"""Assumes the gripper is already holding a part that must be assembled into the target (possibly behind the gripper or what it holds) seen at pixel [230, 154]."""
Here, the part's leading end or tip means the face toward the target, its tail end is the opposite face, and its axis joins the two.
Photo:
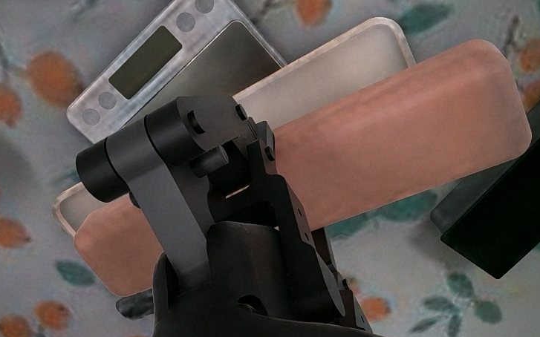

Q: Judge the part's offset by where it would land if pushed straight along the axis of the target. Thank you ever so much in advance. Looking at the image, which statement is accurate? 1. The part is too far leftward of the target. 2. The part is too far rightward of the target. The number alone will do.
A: 2

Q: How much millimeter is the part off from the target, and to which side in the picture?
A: 20 mm to the right

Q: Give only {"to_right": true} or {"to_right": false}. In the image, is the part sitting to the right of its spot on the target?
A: {"to_right": true}

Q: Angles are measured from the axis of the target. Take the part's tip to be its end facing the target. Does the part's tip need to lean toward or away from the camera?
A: It needs to lean away from the camera.

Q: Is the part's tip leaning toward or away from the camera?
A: It's leaning toward the camera.

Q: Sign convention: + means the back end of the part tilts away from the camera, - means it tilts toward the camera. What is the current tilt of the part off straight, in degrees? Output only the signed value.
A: +5

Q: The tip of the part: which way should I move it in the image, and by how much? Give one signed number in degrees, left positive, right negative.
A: 11°

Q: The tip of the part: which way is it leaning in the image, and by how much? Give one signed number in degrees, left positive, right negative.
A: -11°
